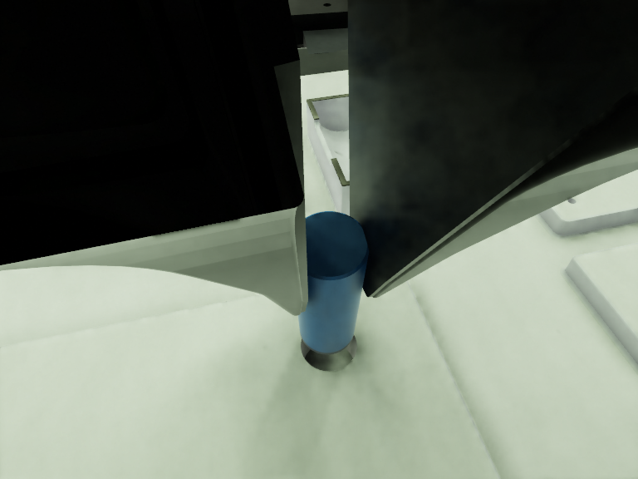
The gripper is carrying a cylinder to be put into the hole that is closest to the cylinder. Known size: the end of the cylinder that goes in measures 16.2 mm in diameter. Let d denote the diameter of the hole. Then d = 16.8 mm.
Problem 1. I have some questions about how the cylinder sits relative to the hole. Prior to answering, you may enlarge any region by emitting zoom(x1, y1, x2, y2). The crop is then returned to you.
zoom(170, 130, 490, 450)
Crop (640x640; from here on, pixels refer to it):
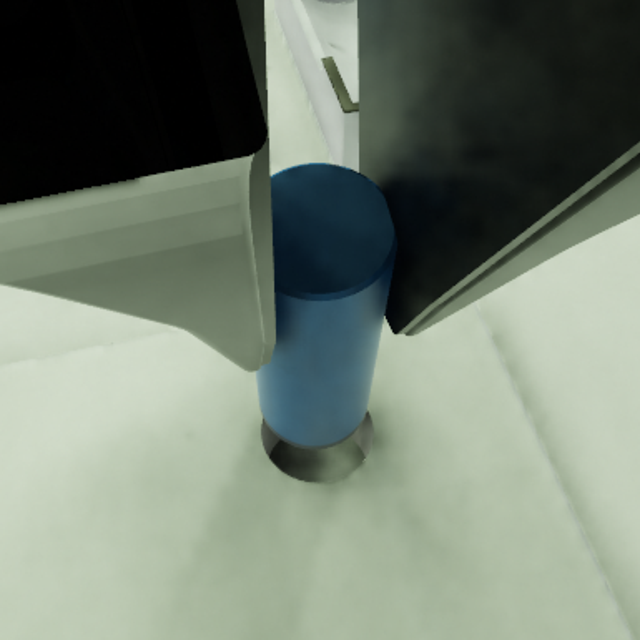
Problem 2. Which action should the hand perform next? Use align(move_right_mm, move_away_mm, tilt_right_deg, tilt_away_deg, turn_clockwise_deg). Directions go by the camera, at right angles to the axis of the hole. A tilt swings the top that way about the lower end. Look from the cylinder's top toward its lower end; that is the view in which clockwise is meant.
align(0.6, -2.0, -1, 12, 0)
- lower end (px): [313, 396]
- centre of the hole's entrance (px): [317, 429]
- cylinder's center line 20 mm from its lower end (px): [316, 343]
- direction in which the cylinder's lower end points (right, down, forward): [0.00, 0.51, 0.86]
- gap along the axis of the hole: 6.2 mm
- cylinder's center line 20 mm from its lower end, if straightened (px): [313, 316]
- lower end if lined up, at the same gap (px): [317, 408]
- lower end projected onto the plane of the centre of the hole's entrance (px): [313, 418]
